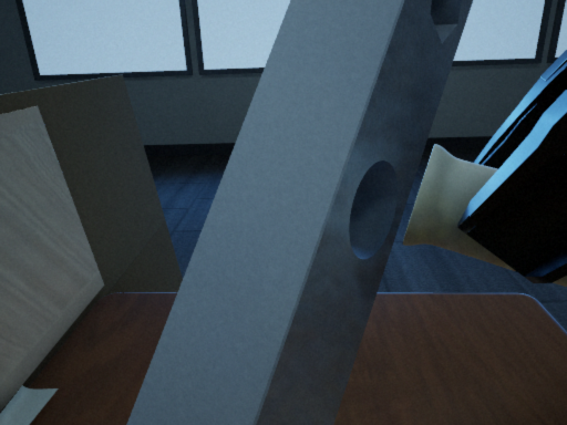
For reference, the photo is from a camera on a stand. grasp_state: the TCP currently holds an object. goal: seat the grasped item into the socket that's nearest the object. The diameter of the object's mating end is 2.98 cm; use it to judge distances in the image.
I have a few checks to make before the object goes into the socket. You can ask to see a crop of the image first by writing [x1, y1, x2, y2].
[260, 50, 550, 340]
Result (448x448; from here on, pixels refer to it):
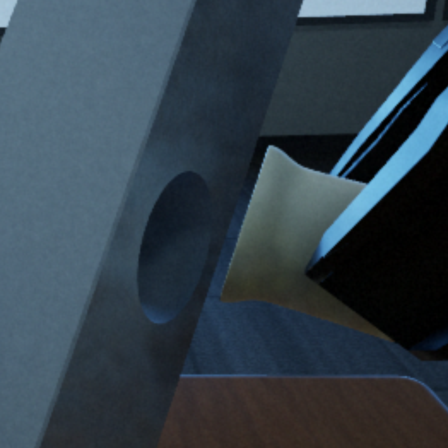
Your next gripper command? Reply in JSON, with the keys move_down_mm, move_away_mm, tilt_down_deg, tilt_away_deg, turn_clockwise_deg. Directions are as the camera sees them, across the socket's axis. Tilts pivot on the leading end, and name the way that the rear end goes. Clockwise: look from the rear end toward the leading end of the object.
{"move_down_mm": 7.2, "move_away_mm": 2.5, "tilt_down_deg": -5, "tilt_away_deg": -19, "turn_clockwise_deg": 0}
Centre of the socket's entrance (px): (177, 248)
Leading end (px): (243, 223)
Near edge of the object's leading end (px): (242, 223)
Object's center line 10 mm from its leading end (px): (299, 239)
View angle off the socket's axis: 65°
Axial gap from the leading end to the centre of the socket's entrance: 13 mm
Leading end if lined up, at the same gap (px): (239, 262)
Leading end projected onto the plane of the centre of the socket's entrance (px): (180, 211)
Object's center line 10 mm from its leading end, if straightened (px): (298, 234)
